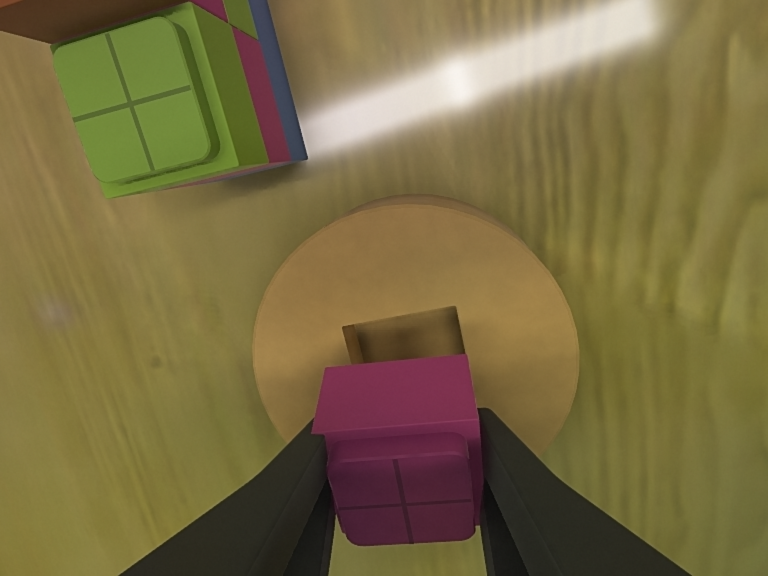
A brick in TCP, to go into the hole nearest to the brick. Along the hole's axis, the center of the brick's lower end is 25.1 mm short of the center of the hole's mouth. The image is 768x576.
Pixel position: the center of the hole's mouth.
(410, 369)

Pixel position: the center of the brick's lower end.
(404, 413)

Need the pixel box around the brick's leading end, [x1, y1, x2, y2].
[324, 353, 475, 463]

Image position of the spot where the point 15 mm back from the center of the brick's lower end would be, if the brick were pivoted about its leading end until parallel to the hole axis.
(398, 450)

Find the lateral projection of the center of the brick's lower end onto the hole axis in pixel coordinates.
(403, 414)

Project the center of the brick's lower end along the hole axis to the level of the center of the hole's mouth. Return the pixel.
(410, 367)

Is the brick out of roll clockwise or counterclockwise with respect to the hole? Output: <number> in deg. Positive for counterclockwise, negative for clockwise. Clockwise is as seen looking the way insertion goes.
-5.7

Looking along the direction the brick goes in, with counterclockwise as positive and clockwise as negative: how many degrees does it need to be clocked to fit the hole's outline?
5.7°

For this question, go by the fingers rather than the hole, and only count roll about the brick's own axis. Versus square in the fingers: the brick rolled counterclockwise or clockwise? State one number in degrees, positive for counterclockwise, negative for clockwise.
+6.5

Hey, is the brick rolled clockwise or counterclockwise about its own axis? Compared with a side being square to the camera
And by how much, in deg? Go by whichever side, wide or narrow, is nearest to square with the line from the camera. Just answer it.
counterclockwise, 7.3 deg

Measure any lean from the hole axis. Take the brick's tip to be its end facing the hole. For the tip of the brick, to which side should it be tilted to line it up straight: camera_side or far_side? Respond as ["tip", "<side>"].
["tip", "far_side"]

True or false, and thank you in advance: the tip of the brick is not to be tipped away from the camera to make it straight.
False

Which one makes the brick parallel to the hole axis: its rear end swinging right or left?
left
